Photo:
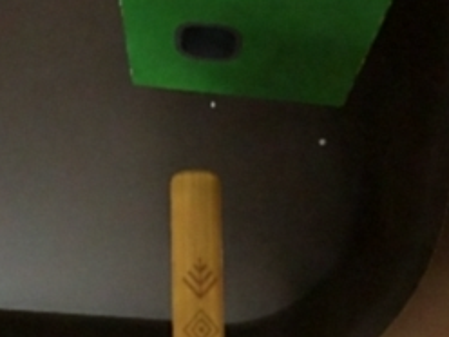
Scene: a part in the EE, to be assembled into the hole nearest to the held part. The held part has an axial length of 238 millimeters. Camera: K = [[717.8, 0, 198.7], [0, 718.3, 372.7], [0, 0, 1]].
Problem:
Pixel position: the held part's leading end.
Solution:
[195, 176]
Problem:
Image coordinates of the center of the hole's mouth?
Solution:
[208, 42]
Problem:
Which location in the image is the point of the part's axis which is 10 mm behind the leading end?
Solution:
[196, 246]
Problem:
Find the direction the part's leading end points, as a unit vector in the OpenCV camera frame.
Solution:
[-0.02, -1.00, 0.09]
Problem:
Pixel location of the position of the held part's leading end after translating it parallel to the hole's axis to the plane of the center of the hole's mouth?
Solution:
[208, 54]
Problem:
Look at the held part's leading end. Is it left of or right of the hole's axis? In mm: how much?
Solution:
0.2 mm right
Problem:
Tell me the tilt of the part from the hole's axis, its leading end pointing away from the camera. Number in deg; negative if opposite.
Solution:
0
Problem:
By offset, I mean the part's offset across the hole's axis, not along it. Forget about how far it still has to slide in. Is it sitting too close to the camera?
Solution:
No
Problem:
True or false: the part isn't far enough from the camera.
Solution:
False
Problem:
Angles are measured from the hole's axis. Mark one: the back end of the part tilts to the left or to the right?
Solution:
right
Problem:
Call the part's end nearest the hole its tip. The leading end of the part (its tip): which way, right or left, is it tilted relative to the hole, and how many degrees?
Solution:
Left, 7°
